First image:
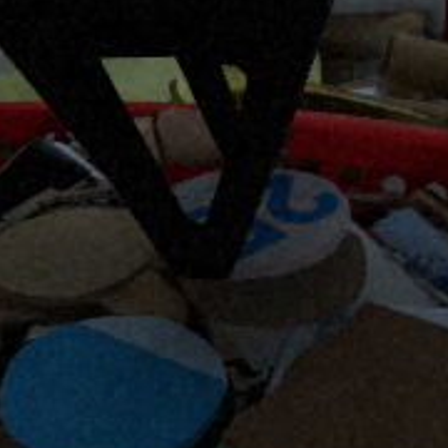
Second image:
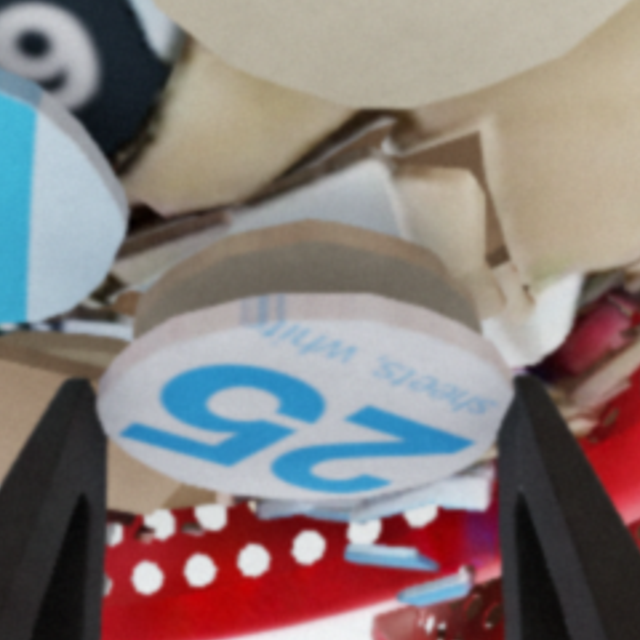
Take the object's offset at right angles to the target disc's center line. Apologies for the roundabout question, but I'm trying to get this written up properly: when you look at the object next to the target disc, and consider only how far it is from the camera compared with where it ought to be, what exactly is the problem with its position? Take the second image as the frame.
It's too close to the camera
